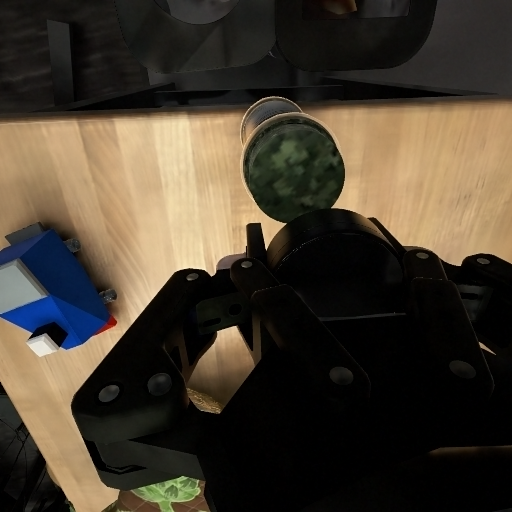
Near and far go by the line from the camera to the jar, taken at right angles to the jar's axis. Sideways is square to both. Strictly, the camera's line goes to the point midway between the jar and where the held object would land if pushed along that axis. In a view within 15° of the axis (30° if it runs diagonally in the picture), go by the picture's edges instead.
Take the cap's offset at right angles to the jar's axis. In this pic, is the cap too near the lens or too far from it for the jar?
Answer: Too far

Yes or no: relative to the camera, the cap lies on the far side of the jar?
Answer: Yes
